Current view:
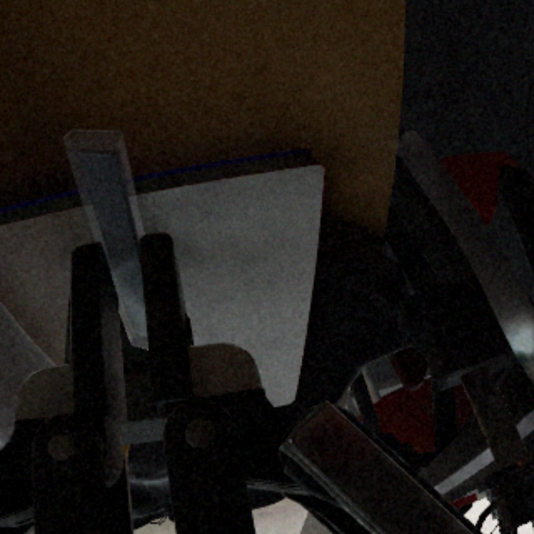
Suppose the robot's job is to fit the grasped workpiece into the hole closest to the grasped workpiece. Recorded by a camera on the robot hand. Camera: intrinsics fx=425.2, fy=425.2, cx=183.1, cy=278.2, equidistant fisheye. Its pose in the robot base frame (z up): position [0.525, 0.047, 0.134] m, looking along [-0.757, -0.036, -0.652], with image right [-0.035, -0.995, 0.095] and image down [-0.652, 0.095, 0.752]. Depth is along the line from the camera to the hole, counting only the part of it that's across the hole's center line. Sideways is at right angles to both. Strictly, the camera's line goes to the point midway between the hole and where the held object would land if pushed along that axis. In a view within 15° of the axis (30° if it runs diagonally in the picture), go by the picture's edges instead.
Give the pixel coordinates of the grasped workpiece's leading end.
(150, 345)
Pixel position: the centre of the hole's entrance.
(135, 359)
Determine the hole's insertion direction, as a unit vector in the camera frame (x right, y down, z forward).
[0.18, 0.63, 0.75]
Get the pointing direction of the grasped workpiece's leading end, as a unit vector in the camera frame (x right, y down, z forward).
[0.10, 0.67, 0.74]
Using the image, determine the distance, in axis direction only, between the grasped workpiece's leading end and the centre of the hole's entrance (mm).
6.3 mm
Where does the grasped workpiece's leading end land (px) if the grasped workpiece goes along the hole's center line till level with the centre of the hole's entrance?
(155, 355)
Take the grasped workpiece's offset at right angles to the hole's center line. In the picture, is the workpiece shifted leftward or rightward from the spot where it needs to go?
It's shifted rightward.
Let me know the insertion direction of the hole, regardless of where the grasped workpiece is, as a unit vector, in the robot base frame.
[-0.99, -0.15, 0.00]
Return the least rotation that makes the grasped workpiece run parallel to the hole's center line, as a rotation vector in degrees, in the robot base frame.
[0, -2, 5]
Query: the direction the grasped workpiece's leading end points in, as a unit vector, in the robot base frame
[-1.00, -0.07, 0.03]
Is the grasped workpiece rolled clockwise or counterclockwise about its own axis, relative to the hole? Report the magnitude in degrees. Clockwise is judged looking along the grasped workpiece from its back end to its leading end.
clockwise, 25 degrees
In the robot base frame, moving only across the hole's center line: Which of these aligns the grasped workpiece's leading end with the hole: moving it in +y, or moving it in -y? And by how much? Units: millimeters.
+y, 6.4 mm
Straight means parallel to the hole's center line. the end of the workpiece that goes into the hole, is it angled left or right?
left
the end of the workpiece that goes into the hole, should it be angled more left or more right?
right
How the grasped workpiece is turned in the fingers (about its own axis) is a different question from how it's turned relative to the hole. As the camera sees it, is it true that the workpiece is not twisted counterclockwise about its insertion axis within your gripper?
Yes
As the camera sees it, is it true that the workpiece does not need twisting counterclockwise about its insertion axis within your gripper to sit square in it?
No
